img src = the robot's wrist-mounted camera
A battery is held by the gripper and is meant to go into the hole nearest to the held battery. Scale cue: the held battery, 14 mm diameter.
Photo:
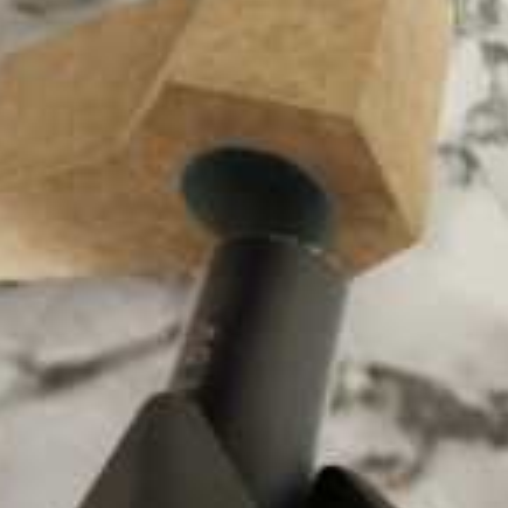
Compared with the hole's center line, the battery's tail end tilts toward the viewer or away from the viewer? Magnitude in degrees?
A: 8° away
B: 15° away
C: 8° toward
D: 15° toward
A
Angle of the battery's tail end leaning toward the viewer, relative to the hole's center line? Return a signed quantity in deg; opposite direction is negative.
-8
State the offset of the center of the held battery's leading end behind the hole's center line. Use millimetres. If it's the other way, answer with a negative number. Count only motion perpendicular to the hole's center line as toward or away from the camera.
+1.4
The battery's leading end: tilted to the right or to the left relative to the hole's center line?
left
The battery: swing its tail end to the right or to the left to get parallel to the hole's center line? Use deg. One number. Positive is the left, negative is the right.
+2
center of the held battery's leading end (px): [280, 270]
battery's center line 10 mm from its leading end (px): [253, 368]
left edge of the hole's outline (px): [181, 179]
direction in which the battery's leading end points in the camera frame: [0.31, -0.81, 0.50]
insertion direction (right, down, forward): [0.33, -0.72, 0.61]
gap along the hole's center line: 5.6 mm
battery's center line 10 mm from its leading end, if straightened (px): [251, 361]
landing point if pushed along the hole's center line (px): [293, 226]
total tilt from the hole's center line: 8°
